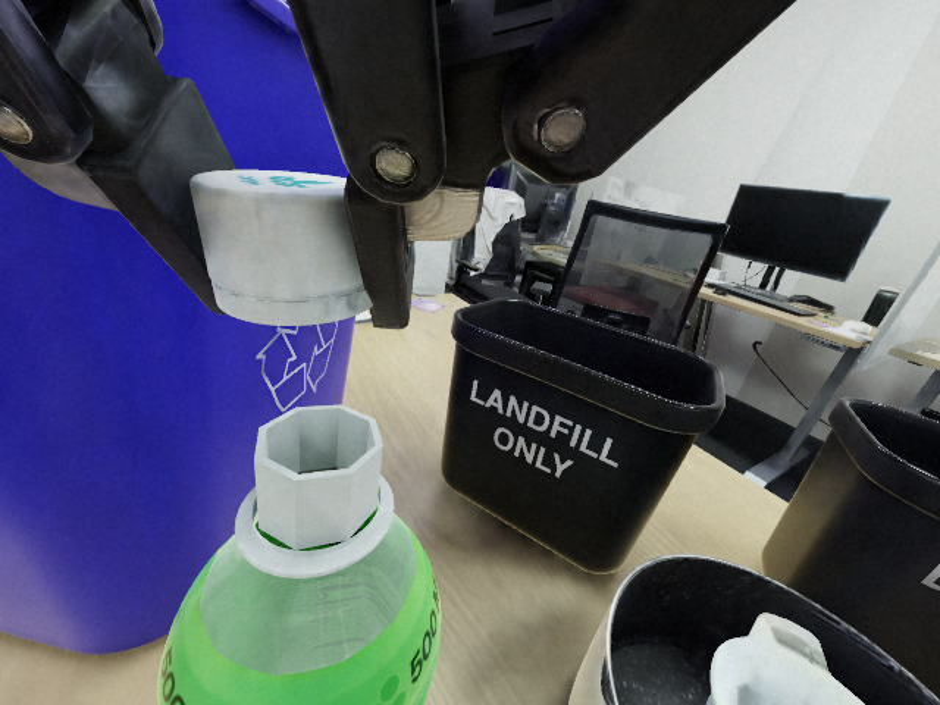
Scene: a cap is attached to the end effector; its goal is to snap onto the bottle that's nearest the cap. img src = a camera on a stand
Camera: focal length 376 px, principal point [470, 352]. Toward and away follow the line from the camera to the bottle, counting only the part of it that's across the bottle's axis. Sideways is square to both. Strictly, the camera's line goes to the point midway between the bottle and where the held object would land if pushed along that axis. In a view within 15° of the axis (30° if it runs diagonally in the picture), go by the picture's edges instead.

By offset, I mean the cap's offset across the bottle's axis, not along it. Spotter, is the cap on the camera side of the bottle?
No
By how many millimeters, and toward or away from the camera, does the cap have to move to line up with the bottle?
13.1 mm toward the camera.
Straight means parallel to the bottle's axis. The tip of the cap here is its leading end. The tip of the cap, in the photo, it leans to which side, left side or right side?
right
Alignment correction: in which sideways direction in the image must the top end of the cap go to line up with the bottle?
Right
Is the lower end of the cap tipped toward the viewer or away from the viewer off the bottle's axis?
Away
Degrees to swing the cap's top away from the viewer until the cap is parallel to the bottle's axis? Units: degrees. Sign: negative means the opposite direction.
4
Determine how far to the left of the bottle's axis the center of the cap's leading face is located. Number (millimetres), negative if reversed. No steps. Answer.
3.5
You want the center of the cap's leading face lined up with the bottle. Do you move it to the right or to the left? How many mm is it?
3.5 mm right
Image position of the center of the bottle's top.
[321, 436]
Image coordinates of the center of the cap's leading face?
[304, 294]
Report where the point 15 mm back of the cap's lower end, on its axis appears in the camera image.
[295, 216]
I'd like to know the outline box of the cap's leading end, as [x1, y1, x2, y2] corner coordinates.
[216, 270, 380, 327]
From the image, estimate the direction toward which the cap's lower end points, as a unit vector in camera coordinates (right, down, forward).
[-0.10, 0.86, 0.49]
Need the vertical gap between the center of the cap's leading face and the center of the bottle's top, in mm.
25.4
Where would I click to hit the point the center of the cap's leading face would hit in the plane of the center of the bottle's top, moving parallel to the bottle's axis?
[304, 402]
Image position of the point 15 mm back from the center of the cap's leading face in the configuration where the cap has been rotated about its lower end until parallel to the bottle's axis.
[304, 215]
